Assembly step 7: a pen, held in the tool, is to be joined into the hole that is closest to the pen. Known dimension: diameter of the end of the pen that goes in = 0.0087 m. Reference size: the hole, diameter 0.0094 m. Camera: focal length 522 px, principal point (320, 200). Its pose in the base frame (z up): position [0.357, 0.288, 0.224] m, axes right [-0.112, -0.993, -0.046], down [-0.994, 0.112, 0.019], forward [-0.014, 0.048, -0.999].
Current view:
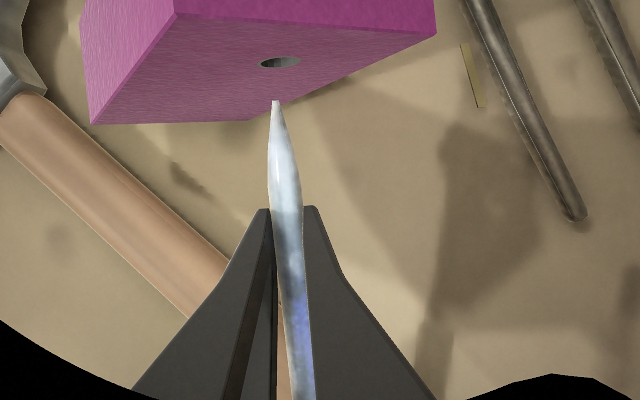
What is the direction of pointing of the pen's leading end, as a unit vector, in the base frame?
[0.96, -0.04, 0.27]
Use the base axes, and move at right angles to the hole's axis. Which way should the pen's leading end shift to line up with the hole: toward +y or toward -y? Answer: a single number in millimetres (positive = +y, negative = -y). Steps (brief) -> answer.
Move to the right ≈ 2.0 mm, along [0.00, -0.99, -0.10]
Move away from the viewer ≈ 2.1 mm, along [0.00, 0.10, -0.99]
y: 2.0 × -0.99 + 2.1 × 0.1 = -1.8 mm
=> -1.8
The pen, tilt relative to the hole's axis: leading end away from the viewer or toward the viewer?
toward
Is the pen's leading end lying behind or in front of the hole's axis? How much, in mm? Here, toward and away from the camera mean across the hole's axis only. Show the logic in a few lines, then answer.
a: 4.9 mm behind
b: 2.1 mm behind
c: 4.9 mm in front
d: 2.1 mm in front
Leading end at (275, 100), hole at (279, 62)
Gap along the axis ≈ 9.9 mm
Pushed straight in, it lands at (270, 61)
Its miss has a component of 2.1 px toward the viewer
Scale that way ≈ 1.02 px/mm
Offset = 2.1 / 1.02 = 2.1 mm
=> d
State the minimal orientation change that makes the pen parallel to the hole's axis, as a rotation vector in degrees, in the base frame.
[0, 15, 2]
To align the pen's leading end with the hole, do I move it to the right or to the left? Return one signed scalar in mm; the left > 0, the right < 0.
-2.0
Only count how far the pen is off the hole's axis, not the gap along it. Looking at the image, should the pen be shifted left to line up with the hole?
No
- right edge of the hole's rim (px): (297, 60)
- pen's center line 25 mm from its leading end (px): (285, 195)
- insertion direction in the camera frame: [-0.11, -0.99, -0.01]
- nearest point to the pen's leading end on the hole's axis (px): (283, 101)
